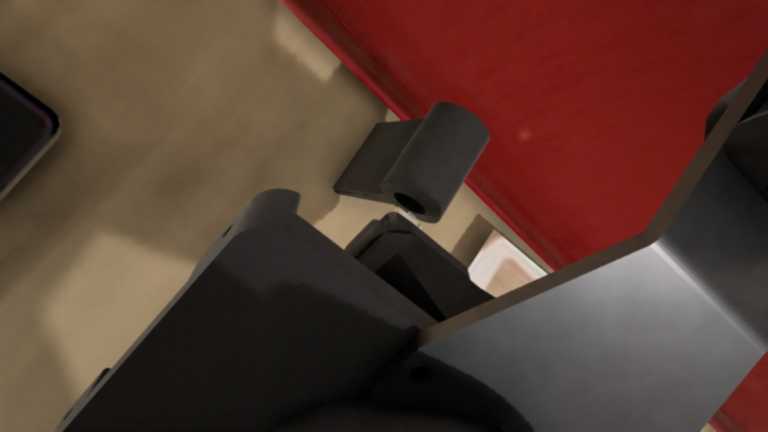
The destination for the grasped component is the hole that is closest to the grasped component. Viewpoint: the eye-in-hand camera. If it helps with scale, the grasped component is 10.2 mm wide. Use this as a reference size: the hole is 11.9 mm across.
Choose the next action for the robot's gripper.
Swing the grasped component's rear end 7° right and 18° towards the camera, pivoting on its leading end. Shift the grasped component 2.6 mm left. Then guide it straight in.
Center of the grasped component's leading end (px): (412, 214)
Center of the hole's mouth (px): (409, 203)
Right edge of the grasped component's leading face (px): (425, 224)
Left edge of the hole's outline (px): (393, 193)
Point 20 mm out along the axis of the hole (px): (376, 255)
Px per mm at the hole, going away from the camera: 1.0
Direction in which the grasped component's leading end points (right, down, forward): [0.64, -0.77, -0.04]
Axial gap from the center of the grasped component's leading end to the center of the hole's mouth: 2.4 mm
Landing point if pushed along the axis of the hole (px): (416, 208)
